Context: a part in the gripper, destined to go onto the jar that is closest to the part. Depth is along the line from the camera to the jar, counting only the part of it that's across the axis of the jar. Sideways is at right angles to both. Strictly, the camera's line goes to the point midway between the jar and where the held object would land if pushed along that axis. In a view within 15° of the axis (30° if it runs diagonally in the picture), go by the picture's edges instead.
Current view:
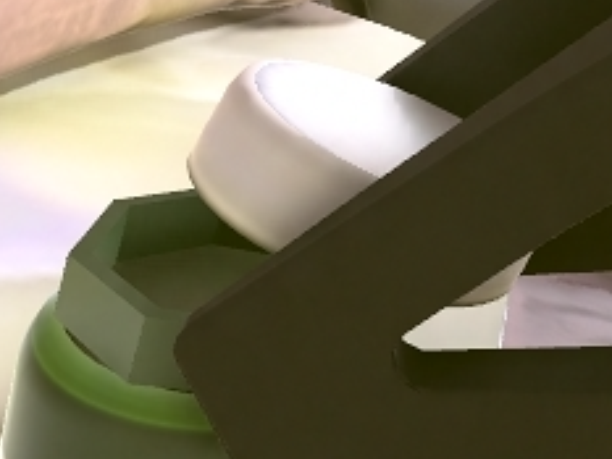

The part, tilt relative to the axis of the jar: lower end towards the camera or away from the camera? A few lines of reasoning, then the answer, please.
If it were straight, the part would be seen about 64° from end-on
It's seen about 67° from end-on
Its top leans 67 - 64 = 3° away from the camera, so its lower end points towards the camera
So: Towards

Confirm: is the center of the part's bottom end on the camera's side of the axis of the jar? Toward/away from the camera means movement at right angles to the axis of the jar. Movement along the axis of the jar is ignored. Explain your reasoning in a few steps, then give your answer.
Lower end at [366, 216], jar at [254, 251]
Gap along the axis ≈ 3.7 mm
Pushed straight on, it lands at [356, 249]
Its miss has a component of 18.4 px away from the camera
Scale that way ≈ 5.21 px/mm
Offset = 18.4 / 5.21 = 3.5 mm
So: No

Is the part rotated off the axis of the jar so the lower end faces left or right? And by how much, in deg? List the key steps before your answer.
Lower end at [366, 216]
10 mm back along its center line: [412, 130]
If it were straight, that would be at [394, 126]
The difference has a component of 19.4 px right
At about 11.0 px/mm, that's 19.4 / 11.0 = 1.8 mm
Its top leans asin(1.8 / 10) = 10° that way, so its lower end points left
So: Left, 10°

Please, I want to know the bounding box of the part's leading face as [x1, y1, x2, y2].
[183, 135, 514, 310]

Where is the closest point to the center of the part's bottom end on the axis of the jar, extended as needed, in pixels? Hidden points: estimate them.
[264, 215]
